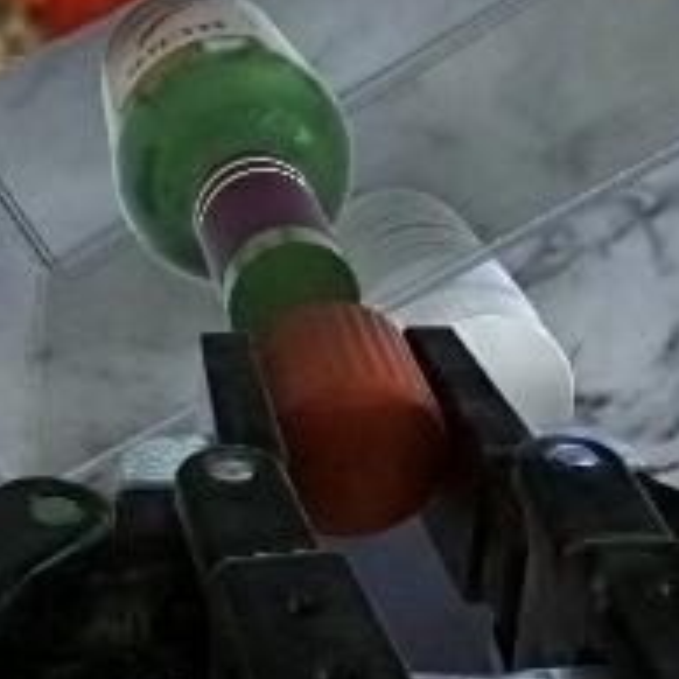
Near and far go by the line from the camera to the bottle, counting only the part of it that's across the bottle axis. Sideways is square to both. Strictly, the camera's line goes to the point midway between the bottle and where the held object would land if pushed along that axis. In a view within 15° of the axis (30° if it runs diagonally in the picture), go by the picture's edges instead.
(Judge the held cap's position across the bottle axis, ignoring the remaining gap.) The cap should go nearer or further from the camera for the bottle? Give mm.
Nearer, 2.0 mm.
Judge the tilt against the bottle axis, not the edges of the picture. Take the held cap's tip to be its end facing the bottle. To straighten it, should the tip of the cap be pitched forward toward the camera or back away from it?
The tip should be pitched back away from the camera.
